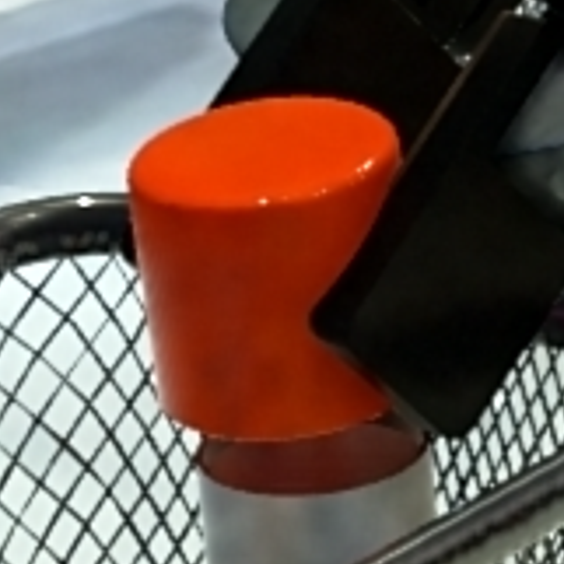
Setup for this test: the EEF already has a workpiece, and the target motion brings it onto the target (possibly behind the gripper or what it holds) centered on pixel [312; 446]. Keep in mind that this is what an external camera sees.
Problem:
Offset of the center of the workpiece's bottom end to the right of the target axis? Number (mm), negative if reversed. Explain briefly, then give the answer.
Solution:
Bottom at [292, 380], target at [312, 446]
Gap along the axis ≈ 7.0 mm
Pushed straight on, it lands at [298, 444]
Its miss has a component of 14.0 px to the left
Scale that way ≈ 10.02 px/mm
Offset = 14.0 / 10.02 = 1.4 mm
=> -1.4
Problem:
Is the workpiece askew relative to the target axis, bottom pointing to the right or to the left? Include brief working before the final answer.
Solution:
Bottom at [292, 380]
20 mm back along its center line: [267, 197]
If it were straight, that would be at [276, 193]
The difference has a component of 9.6 px to the left
At about 10.24 px/mm, that's 9.6 / 10.24 = 0.9 mm
Its tail end leans asin(0.9 / 20) = 3° that way, so its bottom points to the right
=> Right
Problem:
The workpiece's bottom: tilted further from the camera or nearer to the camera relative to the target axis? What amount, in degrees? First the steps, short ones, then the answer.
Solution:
If it were straight, the workpiece would be seen about 67° from end-on
It's seen about 65° from end-on
Its tail end leans 67 - 65 = 2° nearer to the camera, so its bottom points further from the camera
=> 2° further
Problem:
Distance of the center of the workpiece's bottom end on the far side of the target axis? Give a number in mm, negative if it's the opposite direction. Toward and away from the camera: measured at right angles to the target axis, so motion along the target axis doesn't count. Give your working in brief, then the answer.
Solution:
Bottom at [292, 380], target at [312, 446]
Gap along the axis ≈ 7.0 mm
Pushed straight on, it lands at [298, 444]
Its miss has a component of 3.2 px further from the camera
Scale that way ≈ 3.99 px/mm
Offset = 3.2 / 3.99 = 0.8 mm
=> 0.8
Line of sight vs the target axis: 66°
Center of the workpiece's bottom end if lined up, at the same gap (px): [307, 381]
